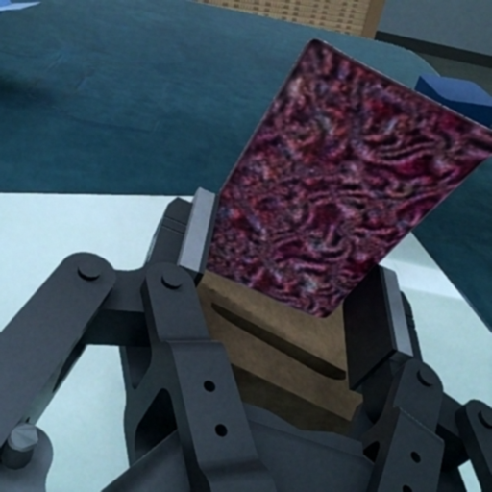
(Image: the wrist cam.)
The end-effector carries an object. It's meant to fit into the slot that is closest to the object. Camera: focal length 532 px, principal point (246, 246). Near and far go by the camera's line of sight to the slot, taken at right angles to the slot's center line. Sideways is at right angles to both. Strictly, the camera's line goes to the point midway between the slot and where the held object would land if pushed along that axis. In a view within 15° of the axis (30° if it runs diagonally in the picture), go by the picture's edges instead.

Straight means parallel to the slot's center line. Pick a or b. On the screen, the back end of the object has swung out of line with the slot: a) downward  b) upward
b
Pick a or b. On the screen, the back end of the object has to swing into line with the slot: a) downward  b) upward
a
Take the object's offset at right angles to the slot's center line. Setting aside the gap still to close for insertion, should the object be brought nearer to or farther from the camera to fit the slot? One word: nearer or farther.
farther
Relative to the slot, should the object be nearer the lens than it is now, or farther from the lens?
Farther
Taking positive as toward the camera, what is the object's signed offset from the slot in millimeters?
+2 mm
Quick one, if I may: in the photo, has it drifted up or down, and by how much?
Up, 21 mm
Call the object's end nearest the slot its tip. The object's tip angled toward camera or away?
away
